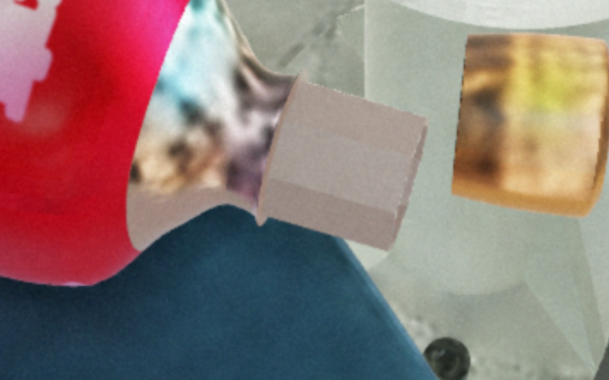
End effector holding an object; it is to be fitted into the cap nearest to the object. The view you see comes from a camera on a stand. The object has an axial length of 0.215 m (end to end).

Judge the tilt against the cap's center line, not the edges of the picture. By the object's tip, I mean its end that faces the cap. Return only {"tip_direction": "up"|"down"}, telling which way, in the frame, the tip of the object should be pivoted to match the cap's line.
{"tip_direction": "up"}

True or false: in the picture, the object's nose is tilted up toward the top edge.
False

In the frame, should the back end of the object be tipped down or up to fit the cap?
down

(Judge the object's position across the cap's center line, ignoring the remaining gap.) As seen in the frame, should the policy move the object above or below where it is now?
Above

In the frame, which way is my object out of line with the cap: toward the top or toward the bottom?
bottom

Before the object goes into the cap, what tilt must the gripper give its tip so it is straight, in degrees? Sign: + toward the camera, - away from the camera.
-4°
